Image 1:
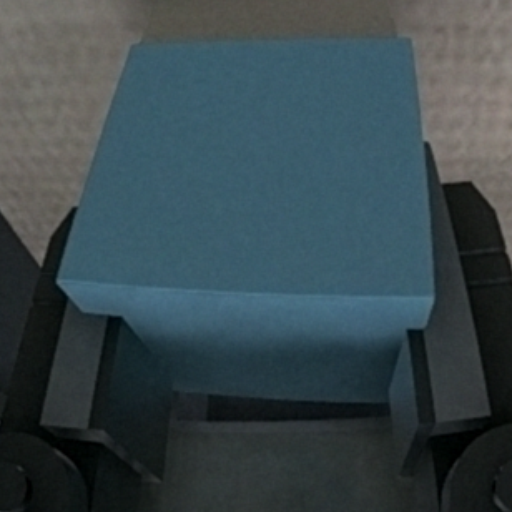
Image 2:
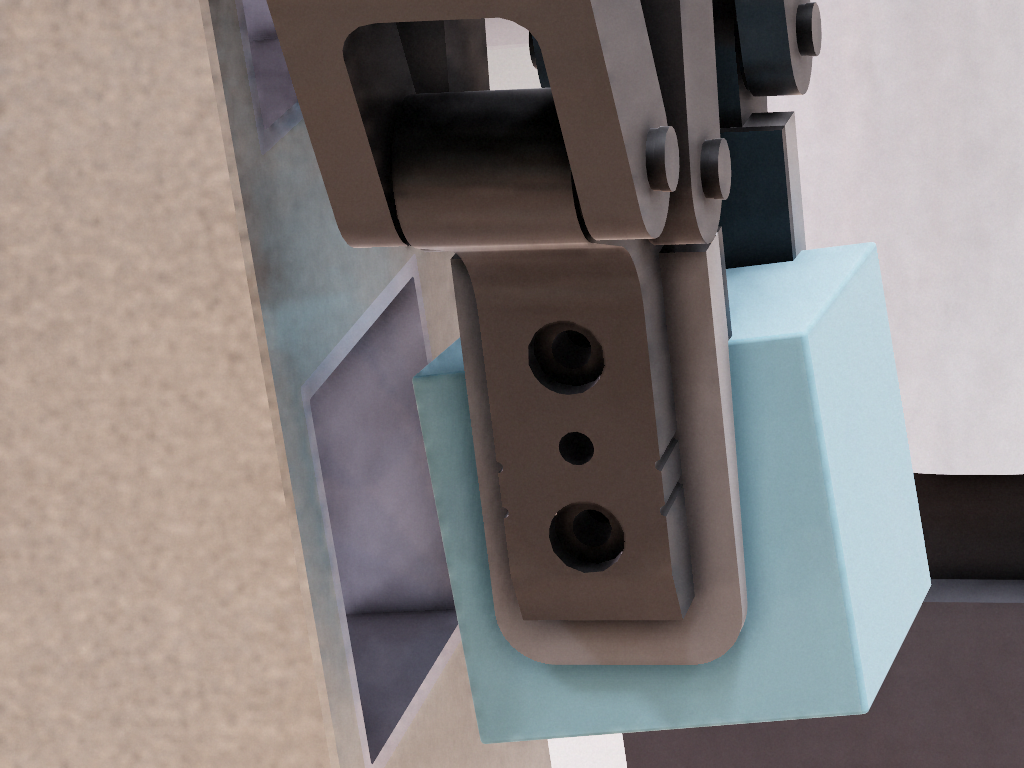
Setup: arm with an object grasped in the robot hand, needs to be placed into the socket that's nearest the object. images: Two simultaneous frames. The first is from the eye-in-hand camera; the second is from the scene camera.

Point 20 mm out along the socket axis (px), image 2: (601, 500)
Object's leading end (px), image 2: (499, 505)
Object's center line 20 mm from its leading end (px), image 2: (707, 484)
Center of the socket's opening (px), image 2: (393, 511)
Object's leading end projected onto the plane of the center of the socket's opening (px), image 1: (289, 320)
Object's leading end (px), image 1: (282, 292)
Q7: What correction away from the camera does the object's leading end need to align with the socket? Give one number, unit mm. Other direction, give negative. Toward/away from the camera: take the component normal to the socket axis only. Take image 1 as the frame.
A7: -0.1
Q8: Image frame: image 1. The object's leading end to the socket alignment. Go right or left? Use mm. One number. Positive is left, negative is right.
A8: -0.2
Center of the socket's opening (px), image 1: (290, 321)
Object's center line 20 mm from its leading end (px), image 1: (269, 223)
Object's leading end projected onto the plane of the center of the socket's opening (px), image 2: (394, 511)
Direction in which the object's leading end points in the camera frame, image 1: [0.13, 0.64, 0.76]
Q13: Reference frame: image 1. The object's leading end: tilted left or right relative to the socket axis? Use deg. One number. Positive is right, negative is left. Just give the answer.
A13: -0.9
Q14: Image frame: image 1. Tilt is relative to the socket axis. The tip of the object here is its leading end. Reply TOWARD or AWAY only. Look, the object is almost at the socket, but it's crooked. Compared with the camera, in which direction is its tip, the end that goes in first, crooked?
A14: AWAY
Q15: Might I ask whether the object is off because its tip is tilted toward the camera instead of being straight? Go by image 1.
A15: No
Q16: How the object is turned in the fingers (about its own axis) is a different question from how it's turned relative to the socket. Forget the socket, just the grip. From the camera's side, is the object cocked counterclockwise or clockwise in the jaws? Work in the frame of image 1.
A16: clockwise
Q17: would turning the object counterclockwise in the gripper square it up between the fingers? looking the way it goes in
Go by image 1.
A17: yes
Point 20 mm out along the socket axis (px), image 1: (276, 258)
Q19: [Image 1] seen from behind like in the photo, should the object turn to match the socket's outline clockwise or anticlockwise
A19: anticlockwise
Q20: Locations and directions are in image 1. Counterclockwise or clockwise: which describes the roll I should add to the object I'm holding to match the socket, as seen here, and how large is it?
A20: Counterclockwise, 4.4°.
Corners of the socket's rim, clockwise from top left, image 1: (194, 240), (390, 228), (409, 414), (174, 420)
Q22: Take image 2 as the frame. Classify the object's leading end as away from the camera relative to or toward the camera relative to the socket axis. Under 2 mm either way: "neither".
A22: neither
